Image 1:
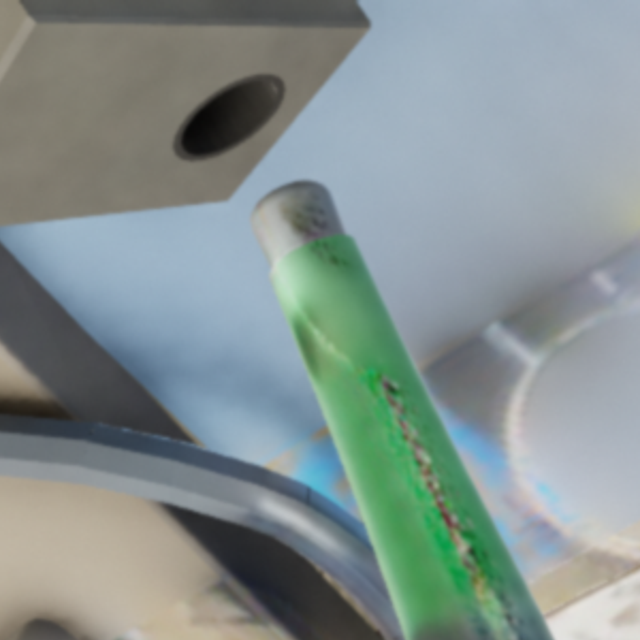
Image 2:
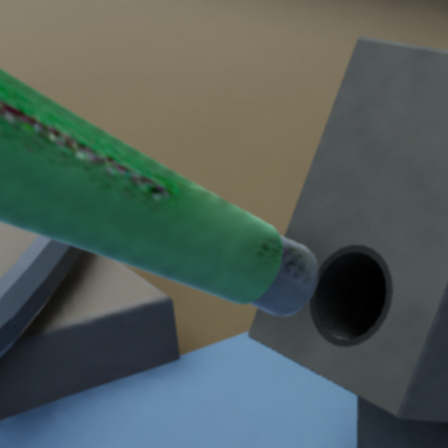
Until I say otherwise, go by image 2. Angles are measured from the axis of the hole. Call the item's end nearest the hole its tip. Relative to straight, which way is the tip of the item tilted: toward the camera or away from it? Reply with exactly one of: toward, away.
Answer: toward

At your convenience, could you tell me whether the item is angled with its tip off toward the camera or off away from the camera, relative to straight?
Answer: Toward

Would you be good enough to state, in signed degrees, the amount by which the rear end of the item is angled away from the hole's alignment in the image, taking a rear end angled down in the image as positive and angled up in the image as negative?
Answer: -6.3°
